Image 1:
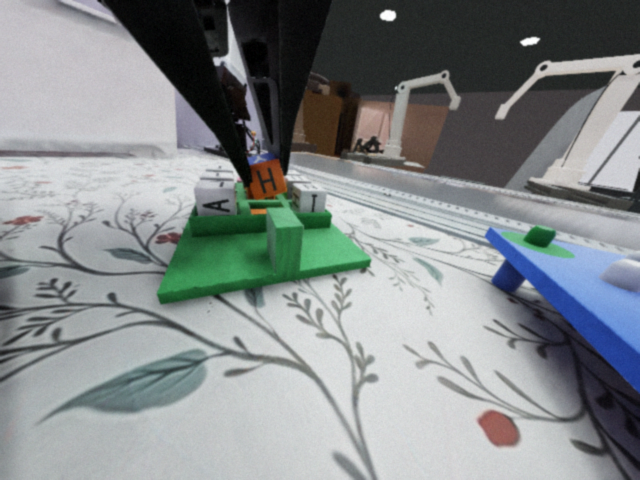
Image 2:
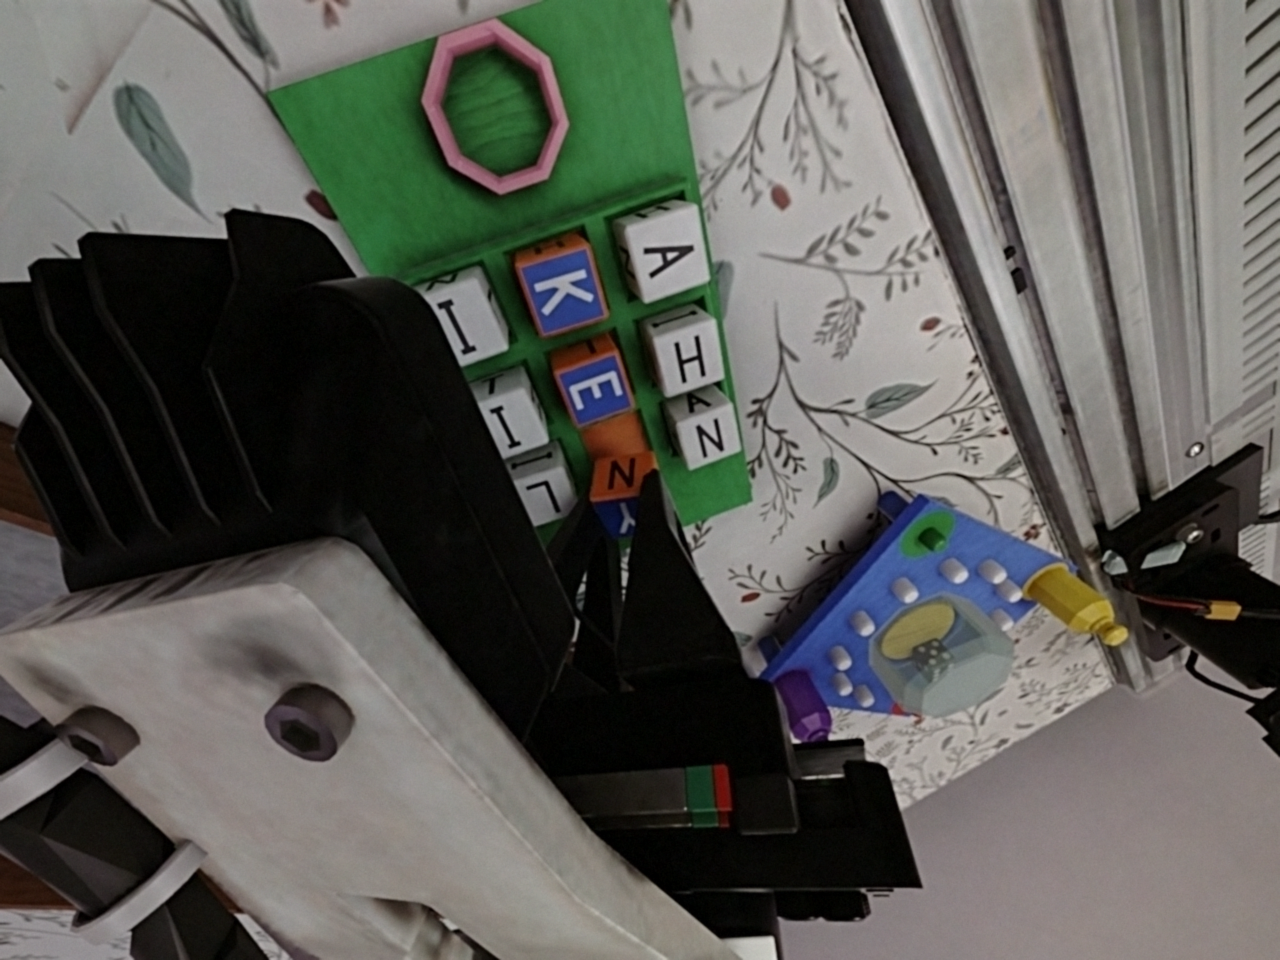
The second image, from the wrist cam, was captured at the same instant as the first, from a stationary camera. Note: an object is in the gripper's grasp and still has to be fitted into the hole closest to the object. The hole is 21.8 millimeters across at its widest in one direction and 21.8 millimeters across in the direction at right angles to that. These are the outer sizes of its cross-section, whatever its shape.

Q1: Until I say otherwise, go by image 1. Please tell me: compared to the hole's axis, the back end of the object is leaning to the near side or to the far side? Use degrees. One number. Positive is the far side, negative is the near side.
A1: -8

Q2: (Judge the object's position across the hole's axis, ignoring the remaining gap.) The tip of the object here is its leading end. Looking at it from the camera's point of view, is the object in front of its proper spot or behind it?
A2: front

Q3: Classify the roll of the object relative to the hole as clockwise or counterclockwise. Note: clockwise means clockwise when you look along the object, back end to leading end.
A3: clockwise

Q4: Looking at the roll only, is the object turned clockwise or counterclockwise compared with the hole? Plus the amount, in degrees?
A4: clockwise, 2°

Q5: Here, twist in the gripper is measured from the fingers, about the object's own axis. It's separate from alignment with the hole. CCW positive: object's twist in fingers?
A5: -8°

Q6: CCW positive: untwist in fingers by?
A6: +8°

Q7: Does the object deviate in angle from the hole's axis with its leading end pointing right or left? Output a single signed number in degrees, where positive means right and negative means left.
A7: 16

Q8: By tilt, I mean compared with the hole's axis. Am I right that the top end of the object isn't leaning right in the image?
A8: Yes
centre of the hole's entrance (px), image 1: (267, 207)
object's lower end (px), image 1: (269, 190)
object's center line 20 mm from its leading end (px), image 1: (259, 158)
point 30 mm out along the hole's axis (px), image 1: (266, 160)
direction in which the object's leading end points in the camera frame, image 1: [0.13, 0.76, 0.63]
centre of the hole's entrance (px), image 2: (618, 448)
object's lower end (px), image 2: (631, 475)
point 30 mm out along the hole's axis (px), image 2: (636, 494)
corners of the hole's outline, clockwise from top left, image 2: (576, 432), (640, 408), (656, 462), (597, 484)
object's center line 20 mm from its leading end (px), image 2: (627, 517)
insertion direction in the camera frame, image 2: [-0.23, -0.53, 0.82]
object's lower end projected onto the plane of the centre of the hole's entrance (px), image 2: (623, 457)
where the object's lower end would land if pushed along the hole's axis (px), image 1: (269, 209)
